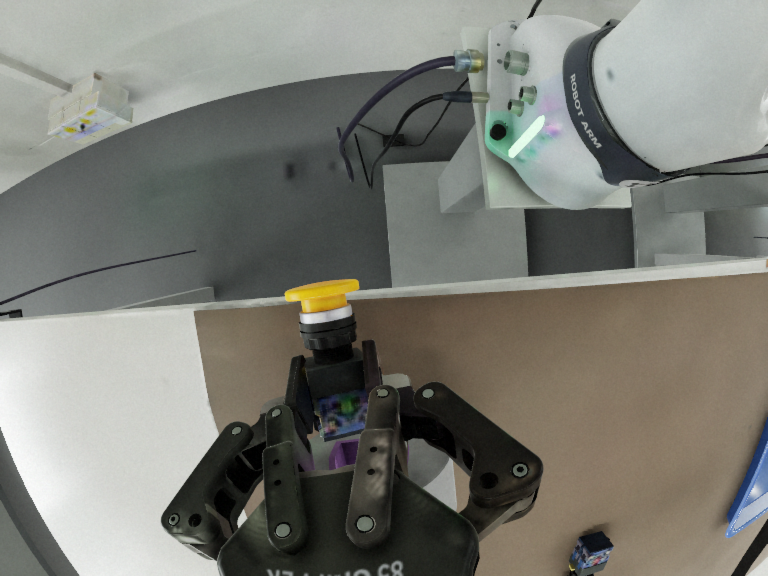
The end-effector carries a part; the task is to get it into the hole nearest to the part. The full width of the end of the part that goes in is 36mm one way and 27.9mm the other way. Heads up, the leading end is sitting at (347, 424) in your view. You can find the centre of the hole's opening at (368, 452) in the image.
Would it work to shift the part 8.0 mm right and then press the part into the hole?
No. Turn the part 16° clockwise, as seen from its back end. Then make that move, and guide it straight in.
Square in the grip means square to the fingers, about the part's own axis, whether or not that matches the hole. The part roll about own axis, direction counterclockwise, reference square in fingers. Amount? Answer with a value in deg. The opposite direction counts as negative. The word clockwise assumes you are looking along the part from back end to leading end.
17
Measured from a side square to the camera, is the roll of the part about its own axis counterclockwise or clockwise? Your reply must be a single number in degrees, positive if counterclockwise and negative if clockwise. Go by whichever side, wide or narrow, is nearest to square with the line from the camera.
7
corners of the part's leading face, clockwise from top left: (313, 422), (371, 408), (385, 427), (319, 443)
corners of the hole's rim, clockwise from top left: (337, 443), (400, 434), (405, 462), (332, 472)
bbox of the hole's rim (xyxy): [332, 434, 405, 472]
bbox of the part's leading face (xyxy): [313, 408, 385, 443]
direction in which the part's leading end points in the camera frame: [0.15, 0.99, 0.08]
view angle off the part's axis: 64°
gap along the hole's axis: 20.8 mm
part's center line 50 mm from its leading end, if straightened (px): (328, 338)
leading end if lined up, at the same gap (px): (361, 422)
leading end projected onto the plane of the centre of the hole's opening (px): (354, 455)
